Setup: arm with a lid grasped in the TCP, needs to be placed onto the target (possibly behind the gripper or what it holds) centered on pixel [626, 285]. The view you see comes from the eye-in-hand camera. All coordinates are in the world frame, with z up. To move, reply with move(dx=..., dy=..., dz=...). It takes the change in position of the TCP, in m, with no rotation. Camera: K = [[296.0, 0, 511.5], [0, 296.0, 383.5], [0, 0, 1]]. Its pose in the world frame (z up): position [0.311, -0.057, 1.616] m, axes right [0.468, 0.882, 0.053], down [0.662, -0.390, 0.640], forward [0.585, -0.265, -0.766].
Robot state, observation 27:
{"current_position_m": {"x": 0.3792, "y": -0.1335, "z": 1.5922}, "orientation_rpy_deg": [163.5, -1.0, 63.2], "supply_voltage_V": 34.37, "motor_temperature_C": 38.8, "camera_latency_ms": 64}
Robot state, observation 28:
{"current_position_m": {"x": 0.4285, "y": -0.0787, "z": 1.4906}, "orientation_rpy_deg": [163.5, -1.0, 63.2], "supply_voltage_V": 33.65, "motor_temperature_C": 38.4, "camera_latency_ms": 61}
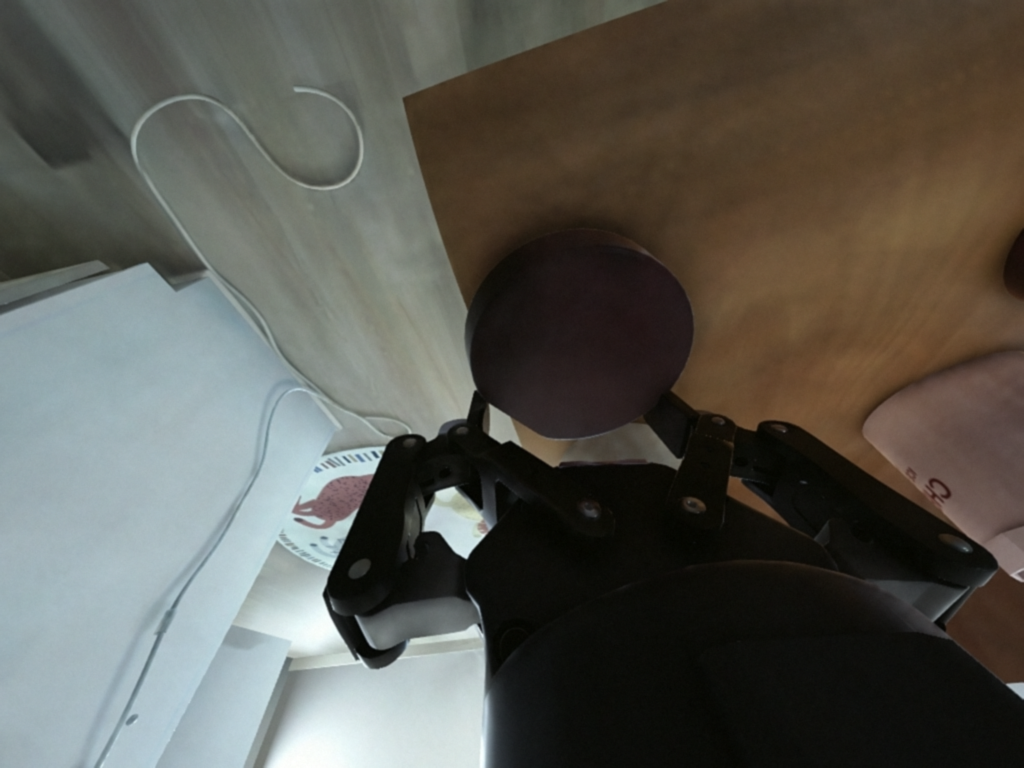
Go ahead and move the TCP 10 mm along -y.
move(dx=0.0000, dy=-0.0100, dz=0.0000)
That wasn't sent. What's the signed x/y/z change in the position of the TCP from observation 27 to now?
{"x": 0.0493, "y": 0.0548, "z": -0.1016}
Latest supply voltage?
33.65 V
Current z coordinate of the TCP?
1.4906 m
